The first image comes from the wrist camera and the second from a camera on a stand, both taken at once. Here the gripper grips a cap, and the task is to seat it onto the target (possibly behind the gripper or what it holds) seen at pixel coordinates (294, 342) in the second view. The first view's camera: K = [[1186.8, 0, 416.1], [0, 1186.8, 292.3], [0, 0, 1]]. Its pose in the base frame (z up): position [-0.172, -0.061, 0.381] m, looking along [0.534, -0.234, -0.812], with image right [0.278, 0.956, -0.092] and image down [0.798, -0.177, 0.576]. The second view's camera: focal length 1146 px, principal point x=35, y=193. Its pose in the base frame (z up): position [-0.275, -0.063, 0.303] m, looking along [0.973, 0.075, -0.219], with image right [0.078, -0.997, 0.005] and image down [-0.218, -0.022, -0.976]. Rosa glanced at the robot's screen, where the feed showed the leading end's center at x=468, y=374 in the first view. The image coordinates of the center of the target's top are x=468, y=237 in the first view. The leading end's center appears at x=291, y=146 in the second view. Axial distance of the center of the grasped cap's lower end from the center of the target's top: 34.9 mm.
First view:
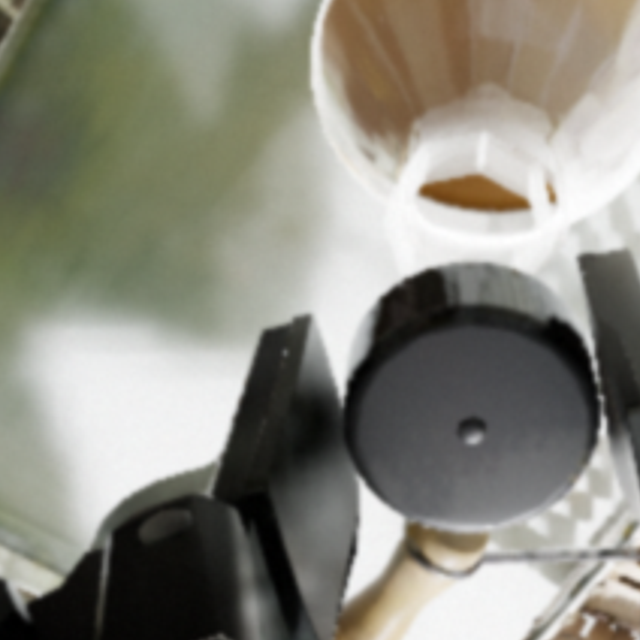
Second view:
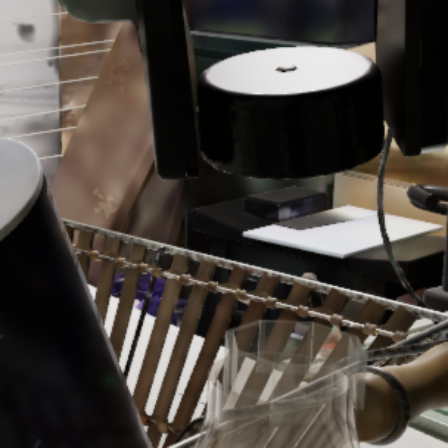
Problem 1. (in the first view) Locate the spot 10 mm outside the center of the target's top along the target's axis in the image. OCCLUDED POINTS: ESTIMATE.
x=463, y=276
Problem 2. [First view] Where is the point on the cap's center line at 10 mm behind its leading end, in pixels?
x=469, y=416
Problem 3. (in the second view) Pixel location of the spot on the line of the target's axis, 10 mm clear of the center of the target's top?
x=297, y=287
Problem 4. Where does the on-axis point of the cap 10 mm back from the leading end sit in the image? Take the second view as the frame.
x=289, y=88
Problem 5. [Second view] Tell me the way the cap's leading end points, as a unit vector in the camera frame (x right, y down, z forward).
[0.12, 0.92, 0.36]
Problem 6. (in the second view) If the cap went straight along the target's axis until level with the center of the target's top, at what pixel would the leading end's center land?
x=280, y=345
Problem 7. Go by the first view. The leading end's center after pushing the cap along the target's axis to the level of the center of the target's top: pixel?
x=482, y=222
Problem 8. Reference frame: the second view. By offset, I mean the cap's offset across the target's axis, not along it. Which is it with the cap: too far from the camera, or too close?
Too close to the camera, 2 mm.
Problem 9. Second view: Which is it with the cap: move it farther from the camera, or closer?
Move it farther from the camera, 2 mm.
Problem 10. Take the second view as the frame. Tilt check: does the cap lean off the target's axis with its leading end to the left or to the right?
Right
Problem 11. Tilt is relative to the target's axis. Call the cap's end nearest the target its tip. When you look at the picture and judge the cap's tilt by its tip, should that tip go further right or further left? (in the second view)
The tip should go further left.
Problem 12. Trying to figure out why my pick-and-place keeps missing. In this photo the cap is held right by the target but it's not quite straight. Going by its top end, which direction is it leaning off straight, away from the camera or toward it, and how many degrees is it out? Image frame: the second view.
Toward the camera, 10.3°
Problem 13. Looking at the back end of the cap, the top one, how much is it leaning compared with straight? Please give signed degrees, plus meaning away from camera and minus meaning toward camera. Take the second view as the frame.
-10.3°
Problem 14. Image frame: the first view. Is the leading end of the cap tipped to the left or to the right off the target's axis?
Left
